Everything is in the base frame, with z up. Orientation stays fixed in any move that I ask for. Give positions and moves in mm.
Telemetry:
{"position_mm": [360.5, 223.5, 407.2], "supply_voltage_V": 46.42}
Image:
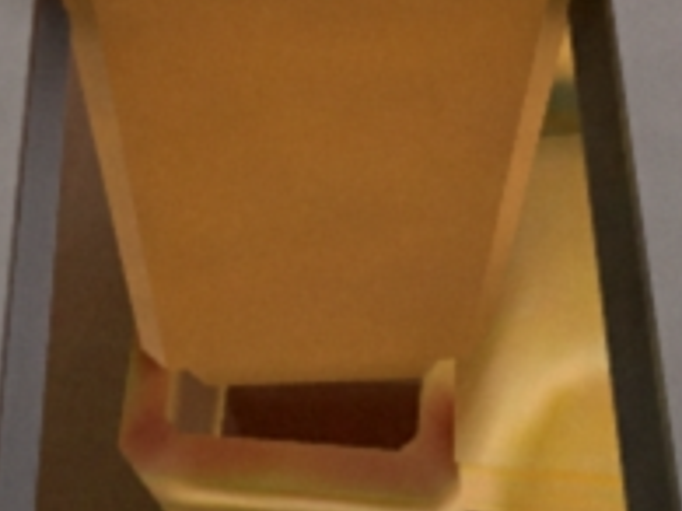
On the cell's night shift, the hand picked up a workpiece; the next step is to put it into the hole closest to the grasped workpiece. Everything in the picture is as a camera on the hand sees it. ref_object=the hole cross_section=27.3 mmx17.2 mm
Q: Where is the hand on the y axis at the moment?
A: 223.5 mm

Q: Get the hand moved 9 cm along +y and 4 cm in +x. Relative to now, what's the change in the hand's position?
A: [40.0, 90.0, 0.0]
